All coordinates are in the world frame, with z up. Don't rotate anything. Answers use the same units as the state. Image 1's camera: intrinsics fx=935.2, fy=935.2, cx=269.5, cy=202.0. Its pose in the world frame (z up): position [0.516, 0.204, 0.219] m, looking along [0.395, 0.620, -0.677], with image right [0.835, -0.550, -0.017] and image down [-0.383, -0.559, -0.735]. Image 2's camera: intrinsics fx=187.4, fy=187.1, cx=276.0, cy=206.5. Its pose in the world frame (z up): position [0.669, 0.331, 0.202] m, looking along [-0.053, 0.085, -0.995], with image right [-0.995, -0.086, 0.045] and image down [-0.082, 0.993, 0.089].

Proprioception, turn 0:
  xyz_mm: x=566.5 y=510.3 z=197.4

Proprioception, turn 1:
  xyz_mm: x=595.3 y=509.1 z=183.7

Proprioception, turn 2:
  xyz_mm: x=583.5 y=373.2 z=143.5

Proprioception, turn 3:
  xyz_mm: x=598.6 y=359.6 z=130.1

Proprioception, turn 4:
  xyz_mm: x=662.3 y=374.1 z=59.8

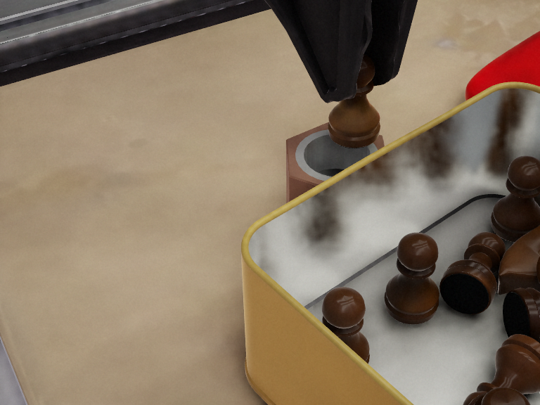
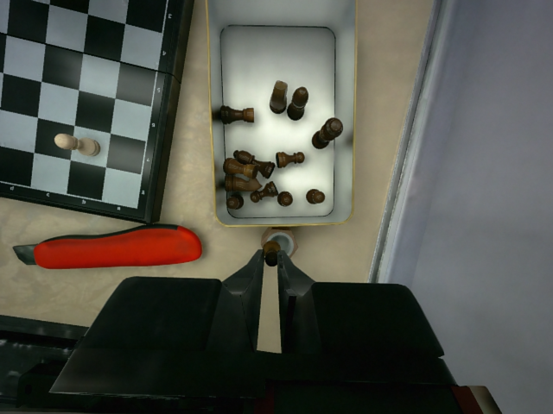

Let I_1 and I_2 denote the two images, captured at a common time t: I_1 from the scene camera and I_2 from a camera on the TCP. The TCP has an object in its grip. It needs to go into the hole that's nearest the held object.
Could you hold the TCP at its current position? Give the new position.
x=662.3 y=374.1 z=59.8
